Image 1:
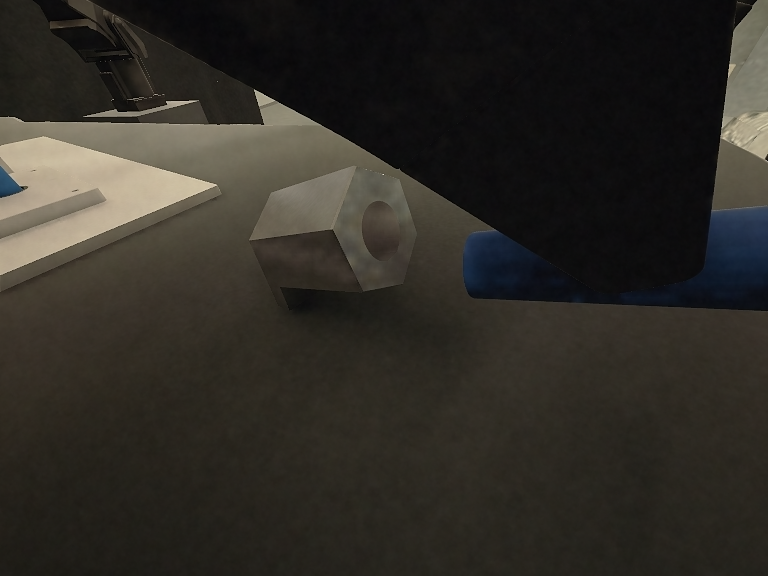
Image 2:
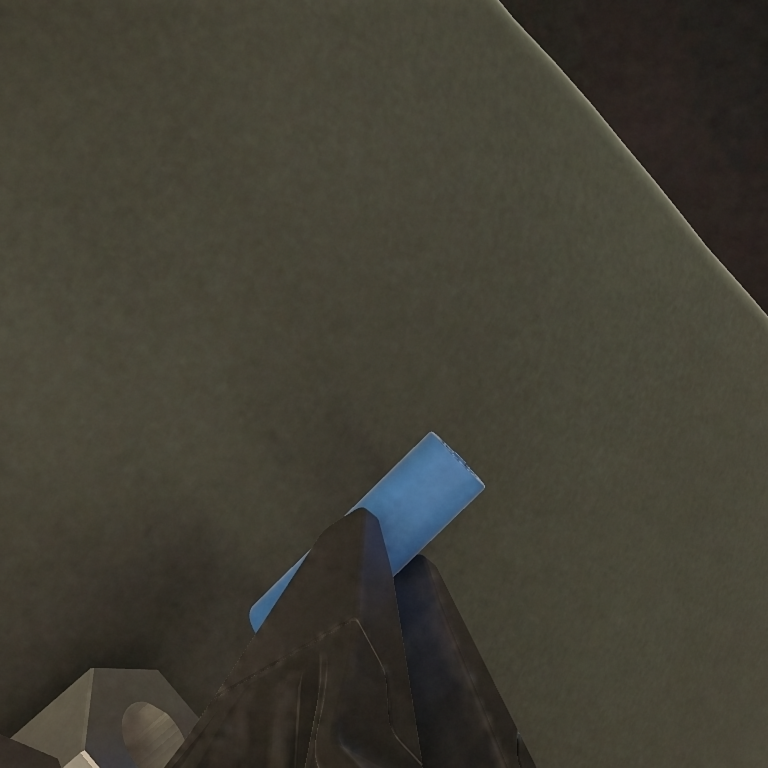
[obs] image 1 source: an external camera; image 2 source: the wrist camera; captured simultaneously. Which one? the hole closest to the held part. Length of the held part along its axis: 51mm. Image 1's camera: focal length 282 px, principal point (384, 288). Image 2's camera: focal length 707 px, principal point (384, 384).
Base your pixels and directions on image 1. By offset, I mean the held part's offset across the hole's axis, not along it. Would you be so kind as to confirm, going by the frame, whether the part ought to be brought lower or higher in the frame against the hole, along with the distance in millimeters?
Higher, 9.6 mm
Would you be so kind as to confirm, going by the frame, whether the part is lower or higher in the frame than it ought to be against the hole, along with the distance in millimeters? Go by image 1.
Lower, 9.6 mm
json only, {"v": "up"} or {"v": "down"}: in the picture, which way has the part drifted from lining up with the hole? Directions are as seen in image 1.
{"v": "down"}
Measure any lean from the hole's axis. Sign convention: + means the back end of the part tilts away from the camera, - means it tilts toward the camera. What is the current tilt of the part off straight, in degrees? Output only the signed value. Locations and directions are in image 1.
+4
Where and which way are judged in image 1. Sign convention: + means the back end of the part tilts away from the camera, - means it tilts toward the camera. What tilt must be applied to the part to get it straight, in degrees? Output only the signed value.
-4
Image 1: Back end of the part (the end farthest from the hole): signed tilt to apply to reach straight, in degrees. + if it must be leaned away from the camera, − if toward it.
-4°
